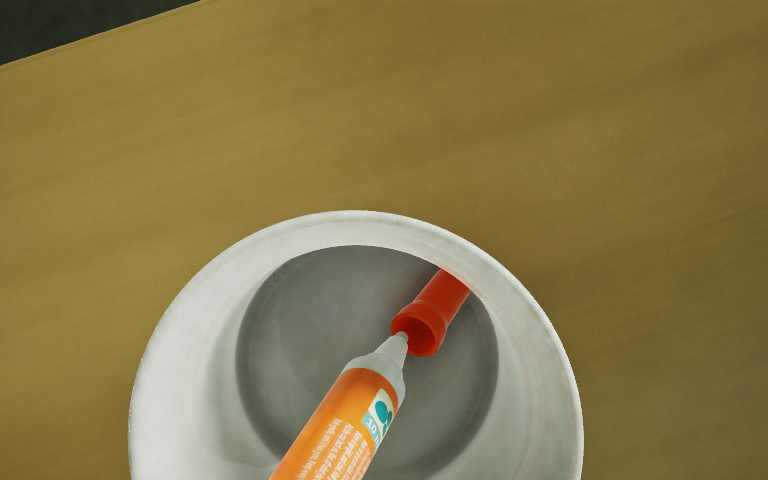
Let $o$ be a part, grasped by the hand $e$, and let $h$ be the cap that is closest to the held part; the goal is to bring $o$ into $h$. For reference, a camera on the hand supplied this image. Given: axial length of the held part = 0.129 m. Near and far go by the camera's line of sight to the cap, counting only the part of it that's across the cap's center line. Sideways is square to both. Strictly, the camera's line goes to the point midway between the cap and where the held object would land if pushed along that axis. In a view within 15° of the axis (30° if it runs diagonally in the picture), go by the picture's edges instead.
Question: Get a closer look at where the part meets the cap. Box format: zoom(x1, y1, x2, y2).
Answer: zoom(320, 290, 450, 420)
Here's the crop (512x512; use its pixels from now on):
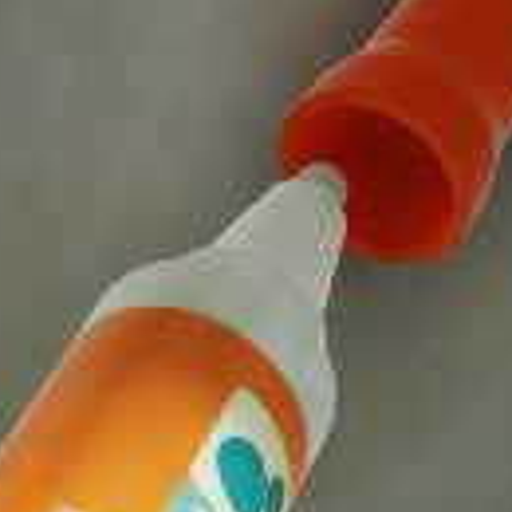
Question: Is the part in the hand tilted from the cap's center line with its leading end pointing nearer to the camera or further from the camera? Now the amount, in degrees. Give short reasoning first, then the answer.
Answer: If it were straight, the part would be seen about 47° from end-on
It's seen about 35° from end-on
Its tail end leans 47 - 35 = 12° nearer to the camera, so its leading end points further from the camera
So: 12° further
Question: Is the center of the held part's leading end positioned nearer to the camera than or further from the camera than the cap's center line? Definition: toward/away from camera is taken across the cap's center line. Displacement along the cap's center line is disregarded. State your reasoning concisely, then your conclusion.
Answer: Leading end at (326, 180), cap at (372, 179)
Gap along the axis ≈ 4.2 mm
Pushed straight in, it lands at (351, 146)
Its miss has a component of 13.4 px nearer to the camera
Scale that way ≈ 9.68 px/mm
Offset = 13.4 / 9.68 = 1.4 mm
So: Nearer
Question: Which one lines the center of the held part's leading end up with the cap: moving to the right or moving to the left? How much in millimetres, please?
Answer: 2.6 mm right
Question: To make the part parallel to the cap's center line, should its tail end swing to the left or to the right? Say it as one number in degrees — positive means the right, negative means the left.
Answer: -3
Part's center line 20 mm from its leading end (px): (235, 332)
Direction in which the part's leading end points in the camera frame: [0.32, -0.38, 0.87]
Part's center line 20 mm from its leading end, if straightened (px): (191, 359)
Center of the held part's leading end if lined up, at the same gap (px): (347, 213)
